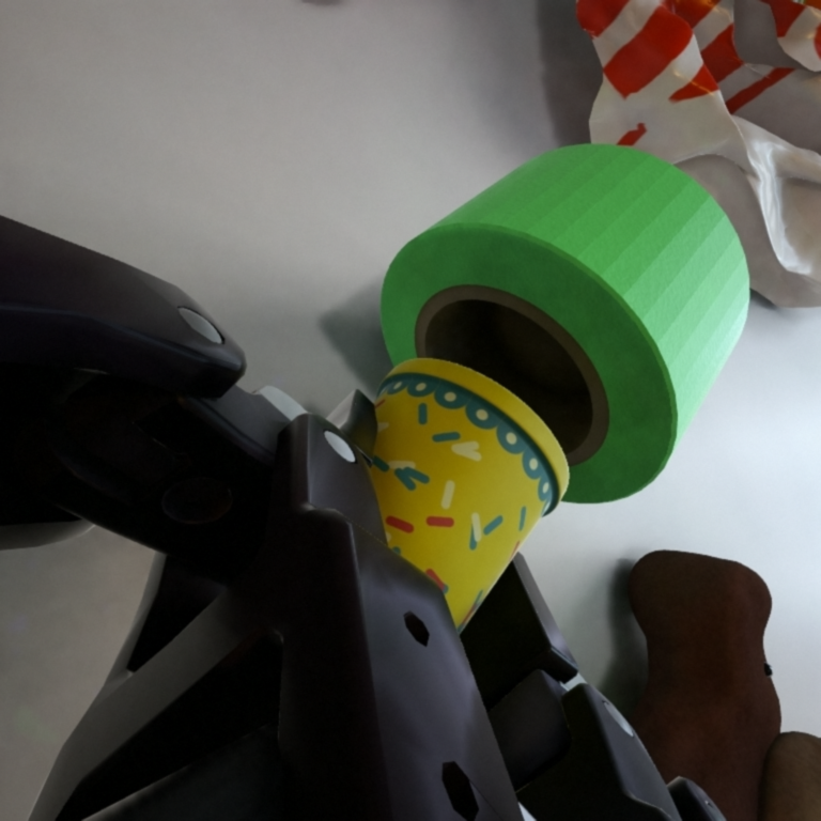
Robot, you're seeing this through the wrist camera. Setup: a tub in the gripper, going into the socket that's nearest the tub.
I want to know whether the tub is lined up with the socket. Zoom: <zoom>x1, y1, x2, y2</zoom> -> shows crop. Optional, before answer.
<zoom>280, 180, 720, 620</zoom>
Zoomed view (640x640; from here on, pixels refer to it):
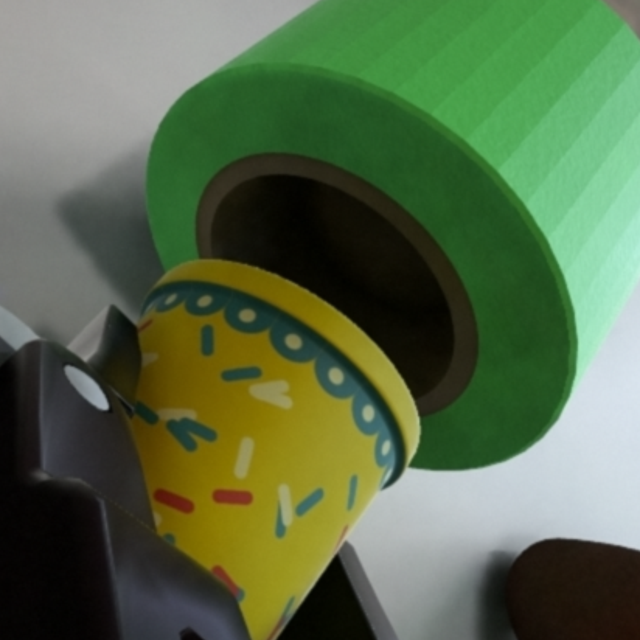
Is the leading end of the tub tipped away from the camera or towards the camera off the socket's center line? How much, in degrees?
Towards, 1 deg
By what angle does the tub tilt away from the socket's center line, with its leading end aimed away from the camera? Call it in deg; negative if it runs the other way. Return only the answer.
-1
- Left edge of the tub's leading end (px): (159, 282)
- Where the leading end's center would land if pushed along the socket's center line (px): (339, 305)
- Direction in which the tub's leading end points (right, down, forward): [0.57, -0.68, 0.46]
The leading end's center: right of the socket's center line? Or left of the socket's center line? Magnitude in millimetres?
Right, 3 mm
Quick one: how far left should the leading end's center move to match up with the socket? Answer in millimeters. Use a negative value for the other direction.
3
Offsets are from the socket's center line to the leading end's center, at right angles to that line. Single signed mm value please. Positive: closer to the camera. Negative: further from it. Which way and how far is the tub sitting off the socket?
2
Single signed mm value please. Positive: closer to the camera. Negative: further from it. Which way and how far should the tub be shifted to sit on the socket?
-2
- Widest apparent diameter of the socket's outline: 285 px
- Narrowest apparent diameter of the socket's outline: 176 px
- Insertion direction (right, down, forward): [0.64, -0.61, 0.47]
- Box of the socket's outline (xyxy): [210, 175, 454, 404]
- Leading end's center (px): (277, 373)
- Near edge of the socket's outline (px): (390, 219)
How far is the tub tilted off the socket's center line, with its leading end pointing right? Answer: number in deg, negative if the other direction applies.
-6
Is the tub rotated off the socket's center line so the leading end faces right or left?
Left
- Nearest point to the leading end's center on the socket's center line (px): (256, 364)
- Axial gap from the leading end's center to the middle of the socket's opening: 18 mm
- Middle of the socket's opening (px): (319, 298)
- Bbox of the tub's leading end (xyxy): [156, 257, 421, 471]
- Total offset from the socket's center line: 4 mm
